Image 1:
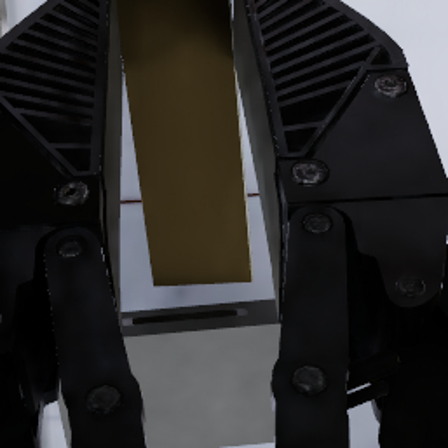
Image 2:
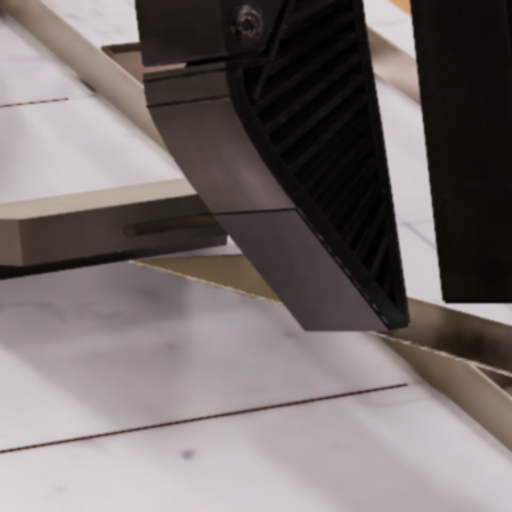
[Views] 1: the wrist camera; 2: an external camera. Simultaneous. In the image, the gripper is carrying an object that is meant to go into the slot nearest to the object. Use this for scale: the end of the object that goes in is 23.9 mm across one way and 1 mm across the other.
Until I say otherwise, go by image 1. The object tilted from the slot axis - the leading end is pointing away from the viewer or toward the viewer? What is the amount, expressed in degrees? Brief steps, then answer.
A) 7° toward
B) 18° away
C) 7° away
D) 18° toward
If it were straight, the object would be seen about 45° from end-on
It's seen about 52° from end-on
Its rear end leans 52 - 45 = 7° away from the viewer, so its leading end points toward the viewer
So: A

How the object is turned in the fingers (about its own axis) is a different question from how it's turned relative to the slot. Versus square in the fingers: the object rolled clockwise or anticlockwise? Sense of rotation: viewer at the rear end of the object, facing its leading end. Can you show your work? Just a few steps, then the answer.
Across its leading end, its midline runs from x=153, y=285 to x=253, y=281
Square in the fingers, that would run from x=153, y=288 to x=253, y=278
So it's rolled about 5° clockwise
So: Clockwise

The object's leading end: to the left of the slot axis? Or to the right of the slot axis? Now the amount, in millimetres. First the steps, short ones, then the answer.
Leading end at x=203, y=283, slot at x=185, y=316
Gap along the axis ≈ 4.4 mm
Pushed straight in, it lands at x=204, y=296
Its miss has a component of 21.1 px to the right
Scale that way ≈ 4.22 px/mm
Offset = 21.1 / 4.22 = 5.0 mm
So: Right, 5.0 mm

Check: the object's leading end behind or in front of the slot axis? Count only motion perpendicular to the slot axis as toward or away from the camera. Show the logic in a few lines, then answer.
Image 1: leading end at x=203, y=283, slot at x=185, y=316
Image 2: leading end at x=187, y=258, slot at x=196, y=221
Let g be the gap along the axis, d the offset away from image 1's camera, and s the offset to the right in image 1
s ≈ 5.0 mm
In image 1 it looks 7.2 mm out along the axis: 0.68 g + 0.73 d - 0.01 s = 7.2
In image 2 it looks 6.5 mm across the axis (down is positive): 0.99 d + 0.15 s = 6.5
Solving: g = 4.4 mm, d = 5.8 mm
So: Behind

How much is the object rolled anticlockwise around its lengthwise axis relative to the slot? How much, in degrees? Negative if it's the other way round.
-5

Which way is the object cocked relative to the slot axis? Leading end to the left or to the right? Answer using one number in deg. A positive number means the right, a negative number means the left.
1
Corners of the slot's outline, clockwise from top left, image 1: x=132, y=318, x=237, y=309, x=237, y=315, x=132, y=324
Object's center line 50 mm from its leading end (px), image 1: x=183, y=96
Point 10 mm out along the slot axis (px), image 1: x=182, y=286
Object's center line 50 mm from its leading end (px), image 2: x=352, y=306
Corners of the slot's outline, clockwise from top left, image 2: x=134, y=224, x=256, y=206, x=257, y=217, x=135, y=235
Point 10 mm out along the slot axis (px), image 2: x=225, y=221
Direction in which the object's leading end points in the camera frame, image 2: [-0.52, -0.15, 0.84]
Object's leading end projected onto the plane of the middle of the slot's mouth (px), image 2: x=175, y=258

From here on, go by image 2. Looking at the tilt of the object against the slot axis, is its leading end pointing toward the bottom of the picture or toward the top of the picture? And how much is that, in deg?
Up, 7°
